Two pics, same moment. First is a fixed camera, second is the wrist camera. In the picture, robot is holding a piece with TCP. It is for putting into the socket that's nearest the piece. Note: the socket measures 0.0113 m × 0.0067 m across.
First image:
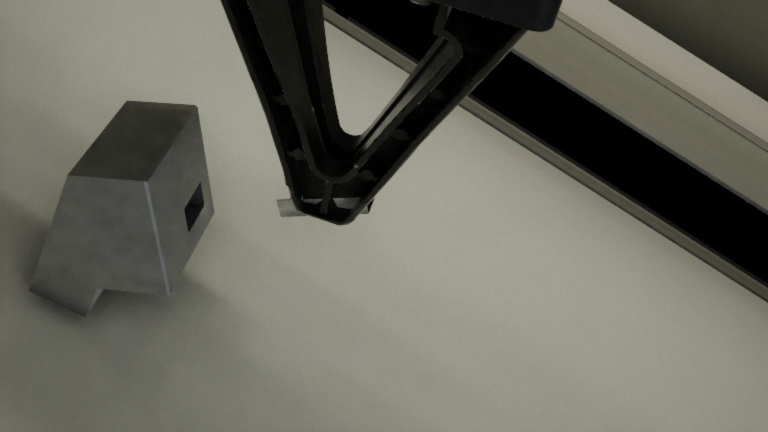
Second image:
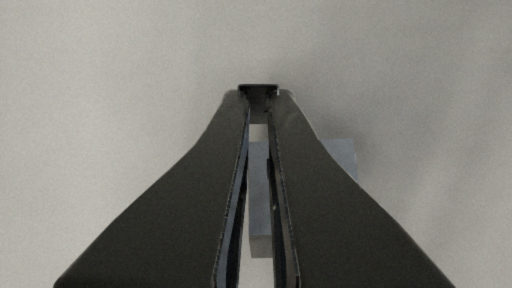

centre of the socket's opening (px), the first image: (194, 207)
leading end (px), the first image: (284, 198)
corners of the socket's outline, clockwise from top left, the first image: (200, 181), (204, 205), (188, 233), (184, 209)
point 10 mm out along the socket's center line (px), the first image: (236, 210)
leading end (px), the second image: (259, 131)
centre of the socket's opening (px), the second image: (285, 167)
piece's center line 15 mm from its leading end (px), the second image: (258, 105)
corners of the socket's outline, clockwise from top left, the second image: (265, 158), (304, 157), (306, 177), (266, 178)
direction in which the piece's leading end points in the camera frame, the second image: [0.02, 0.38, 0.92]
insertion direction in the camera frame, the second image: [0.04, 0.51, 0.86]
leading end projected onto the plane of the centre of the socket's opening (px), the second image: (261, 167)
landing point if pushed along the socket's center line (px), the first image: (204, 192)
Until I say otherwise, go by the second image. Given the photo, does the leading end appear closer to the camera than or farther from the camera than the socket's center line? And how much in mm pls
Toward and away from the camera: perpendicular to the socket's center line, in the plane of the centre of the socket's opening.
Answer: 0.3 mm farther
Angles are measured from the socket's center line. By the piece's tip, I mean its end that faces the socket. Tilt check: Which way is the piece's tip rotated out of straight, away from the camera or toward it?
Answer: The tip is rotated 8.4° away from the camera.
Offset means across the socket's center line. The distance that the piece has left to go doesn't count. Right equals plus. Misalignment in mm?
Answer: -6.9 mm
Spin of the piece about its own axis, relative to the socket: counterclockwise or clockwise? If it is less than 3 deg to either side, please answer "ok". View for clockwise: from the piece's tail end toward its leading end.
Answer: ok
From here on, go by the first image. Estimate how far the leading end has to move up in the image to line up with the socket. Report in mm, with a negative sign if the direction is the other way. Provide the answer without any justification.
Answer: -3.7
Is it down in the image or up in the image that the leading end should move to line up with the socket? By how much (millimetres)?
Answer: 3.7 mm down
